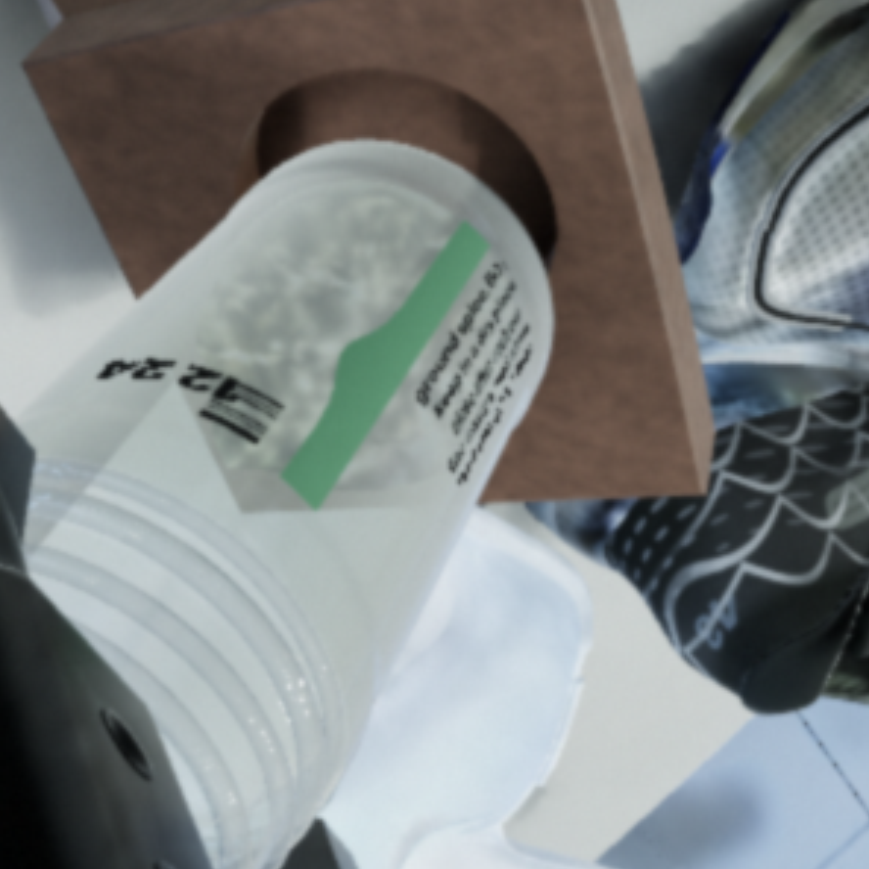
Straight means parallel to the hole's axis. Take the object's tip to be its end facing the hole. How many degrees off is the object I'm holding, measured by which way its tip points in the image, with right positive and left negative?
7°

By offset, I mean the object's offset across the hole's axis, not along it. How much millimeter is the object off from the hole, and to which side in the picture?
4 mm to the right

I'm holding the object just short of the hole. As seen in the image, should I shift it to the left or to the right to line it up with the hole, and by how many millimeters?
To the left, 4 mm

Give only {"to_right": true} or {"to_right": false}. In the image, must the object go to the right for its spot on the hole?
{"to_right": false}

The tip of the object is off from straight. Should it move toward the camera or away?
toward

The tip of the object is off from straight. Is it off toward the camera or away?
away
